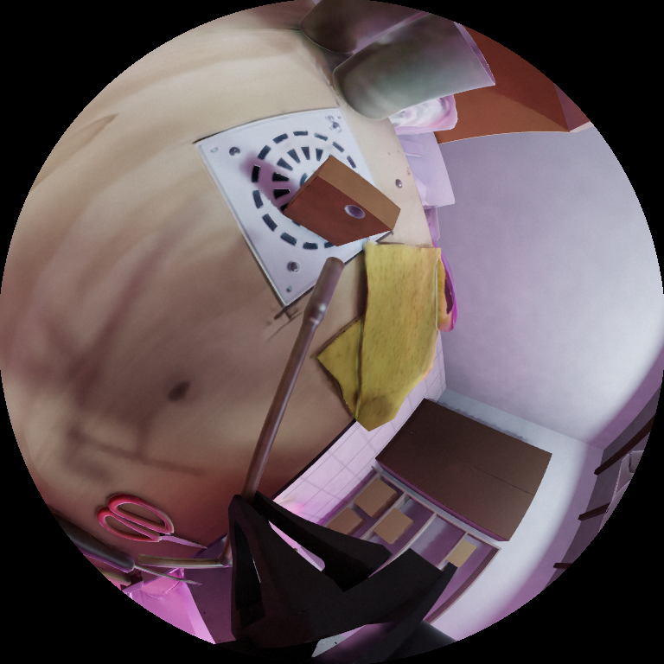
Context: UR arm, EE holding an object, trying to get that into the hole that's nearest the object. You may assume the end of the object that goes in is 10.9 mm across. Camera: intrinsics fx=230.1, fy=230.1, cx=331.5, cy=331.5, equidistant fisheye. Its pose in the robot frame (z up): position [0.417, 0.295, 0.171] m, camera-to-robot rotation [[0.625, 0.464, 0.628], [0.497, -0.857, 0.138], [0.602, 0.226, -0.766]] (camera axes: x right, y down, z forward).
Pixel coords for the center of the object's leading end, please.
[335, 261]
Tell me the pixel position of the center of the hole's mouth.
[354, 211]
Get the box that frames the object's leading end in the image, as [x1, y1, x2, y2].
[326, 255, 345, 267]
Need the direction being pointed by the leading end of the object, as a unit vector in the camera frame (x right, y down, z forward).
[0.35, -0.92, 0.19]
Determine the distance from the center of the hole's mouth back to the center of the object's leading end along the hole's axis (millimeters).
34.6
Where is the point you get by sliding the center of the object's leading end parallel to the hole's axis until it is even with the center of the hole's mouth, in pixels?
[358, 213]
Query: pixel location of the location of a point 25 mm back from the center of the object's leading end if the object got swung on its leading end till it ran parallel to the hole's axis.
[318, 302]
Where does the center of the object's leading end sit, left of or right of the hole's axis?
Right
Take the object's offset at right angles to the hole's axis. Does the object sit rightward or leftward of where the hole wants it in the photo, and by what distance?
Rightward, 2.4 mm
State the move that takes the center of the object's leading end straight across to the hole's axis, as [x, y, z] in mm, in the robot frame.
[-2.1, -0.4, -1.0]
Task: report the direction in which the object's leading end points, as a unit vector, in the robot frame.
[-0.09, 0.99, -0.15]
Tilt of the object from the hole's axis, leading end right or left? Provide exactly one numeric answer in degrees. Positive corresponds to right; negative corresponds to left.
-0.9
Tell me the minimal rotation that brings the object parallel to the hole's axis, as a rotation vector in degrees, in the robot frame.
[8, 1, 4]
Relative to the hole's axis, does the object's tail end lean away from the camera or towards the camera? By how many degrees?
9.5° towards
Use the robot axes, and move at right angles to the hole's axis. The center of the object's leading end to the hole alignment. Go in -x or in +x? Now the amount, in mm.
2.1 mm -x
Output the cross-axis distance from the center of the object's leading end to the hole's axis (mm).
2.4
